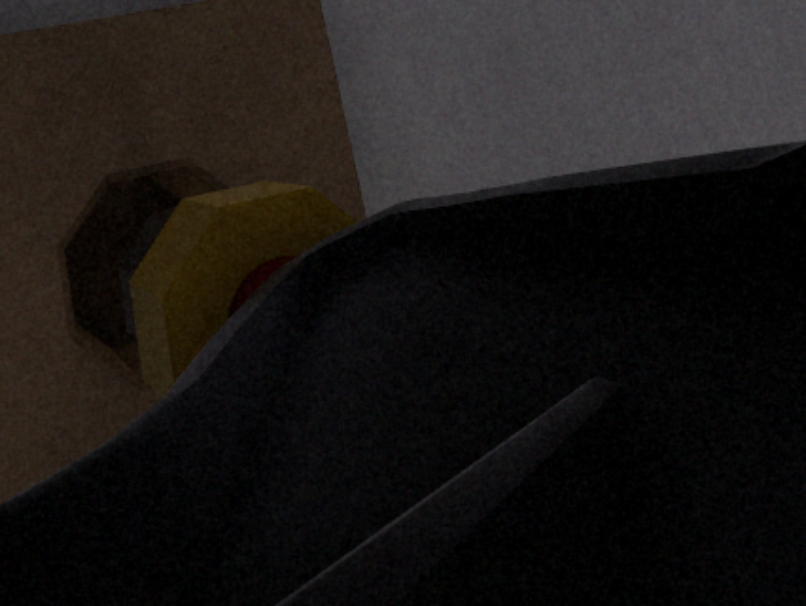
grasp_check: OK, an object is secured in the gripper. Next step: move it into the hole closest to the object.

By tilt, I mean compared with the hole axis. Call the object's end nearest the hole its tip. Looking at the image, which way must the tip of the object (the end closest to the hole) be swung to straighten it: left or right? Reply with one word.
right

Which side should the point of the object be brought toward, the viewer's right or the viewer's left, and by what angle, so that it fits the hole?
The viewer's right, 6°

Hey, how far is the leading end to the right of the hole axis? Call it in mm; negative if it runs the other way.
0

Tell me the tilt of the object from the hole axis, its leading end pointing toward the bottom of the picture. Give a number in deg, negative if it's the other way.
-4

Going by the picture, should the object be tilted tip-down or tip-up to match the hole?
tip-down

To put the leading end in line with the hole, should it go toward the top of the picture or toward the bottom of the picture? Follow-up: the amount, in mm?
0 mm
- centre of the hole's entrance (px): [164, 270]
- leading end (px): [193, 281]
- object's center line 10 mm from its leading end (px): [220, 293]
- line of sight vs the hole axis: 9°
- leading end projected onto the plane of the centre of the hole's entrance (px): [162, 271]
